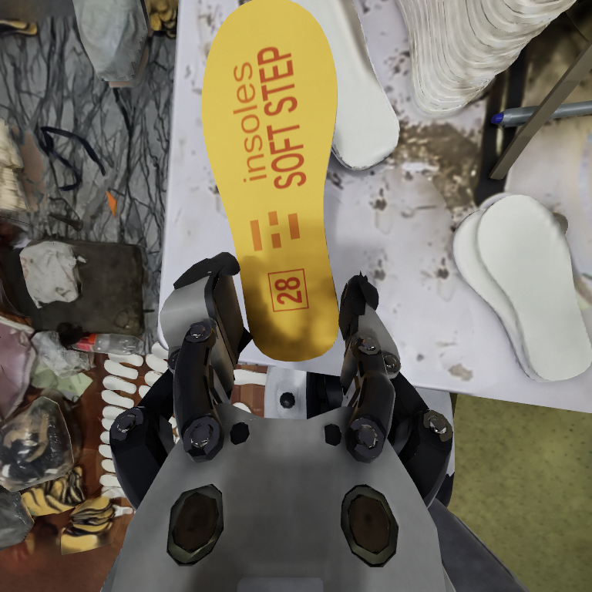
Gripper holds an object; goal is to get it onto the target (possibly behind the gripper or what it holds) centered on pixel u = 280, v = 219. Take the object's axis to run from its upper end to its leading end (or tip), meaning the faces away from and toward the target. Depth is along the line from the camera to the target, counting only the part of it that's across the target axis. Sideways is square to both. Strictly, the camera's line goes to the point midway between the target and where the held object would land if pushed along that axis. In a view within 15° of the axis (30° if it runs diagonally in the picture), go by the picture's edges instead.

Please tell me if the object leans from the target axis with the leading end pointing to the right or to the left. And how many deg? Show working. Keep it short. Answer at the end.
Leading end at [272, 200]
10 mm back along its center line: [268, 195]
If it were straight, that would be at [269, 194]
The difference has a component of 1.8 px to the left
At about 1.86 px/mm, that's 1.8 / 1.86 = 1.0 mm
Its upper end leans asin(1.0 / 10) = 6° that way, so its leading end points to the right
=> 6° right
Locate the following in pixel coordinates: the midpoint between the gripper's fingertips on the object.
[292, 282]
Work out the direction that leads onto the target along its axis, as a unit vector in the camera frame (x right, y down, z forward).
[0.07, -0.07, 0.99]
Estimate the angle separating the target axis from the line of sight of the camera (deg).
17
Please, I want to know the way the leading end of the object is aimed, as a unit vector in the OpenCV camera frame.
[0.14, -0.14, 0.98]
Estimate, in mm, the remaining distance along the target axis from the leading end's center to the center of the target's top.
Unclear from this far: probably 24 to 43 mm. A closer look would settle it.
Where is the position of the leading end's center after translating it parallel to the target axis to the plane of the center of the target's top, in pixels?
[281, 218]
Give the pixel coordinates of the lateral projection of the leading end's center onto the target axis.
[271, 202]
